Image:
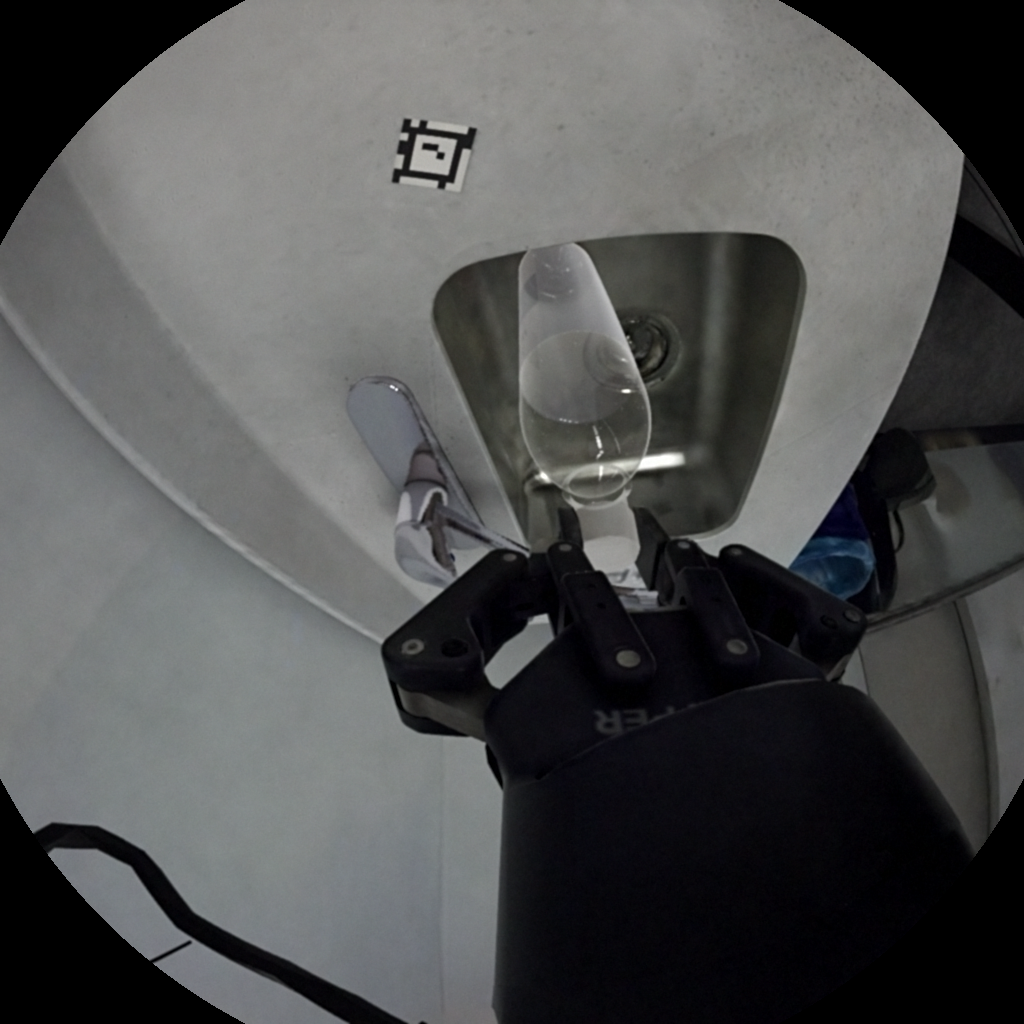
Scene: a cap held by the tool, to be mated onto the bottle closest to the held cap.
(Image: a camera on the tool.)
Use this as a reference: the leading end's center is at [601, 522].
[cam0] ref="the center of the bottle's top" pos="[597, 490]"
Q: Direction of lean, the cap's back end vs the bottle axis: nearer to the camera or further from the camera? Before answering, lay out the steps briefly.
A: If it were straight, the cap would be seen about 58° from end-on
It's seen about 54° from end-on
Its back end leans 58 - 54 = 4° nearer to the camera, so its leading end points further from the camera
Answer: Nearer

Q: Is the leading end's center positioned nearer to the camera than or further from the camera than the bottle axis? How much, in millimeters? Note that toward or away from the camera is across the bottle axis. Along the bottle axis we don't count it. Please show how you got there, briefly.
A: Leading end at [601, 522], bottle at [597, 490]
Gap along the axis ≈ 17.7 mm
Pushed straight on, it lands at [596, 490]
Its miss has a component of 0.0 px further from the camera
Scale that way ≈ 1.28 px/mm
Offset = 0.0 / 1.28 = 0.0 mm
Answer: 0.0 mm

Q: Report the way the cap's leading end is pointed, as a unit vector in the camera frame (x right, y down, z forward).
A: [0.02, -0.79, 0.62]

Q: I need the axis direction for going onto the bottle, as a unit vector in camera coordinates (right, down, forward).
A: [0.01, -0.83, 0.56]

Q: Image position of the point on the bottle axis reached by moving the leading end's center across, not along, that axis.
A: [601, 522]

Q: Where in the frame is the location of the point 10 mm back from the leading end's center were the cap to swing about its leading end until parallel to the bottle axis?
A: [604, 542]
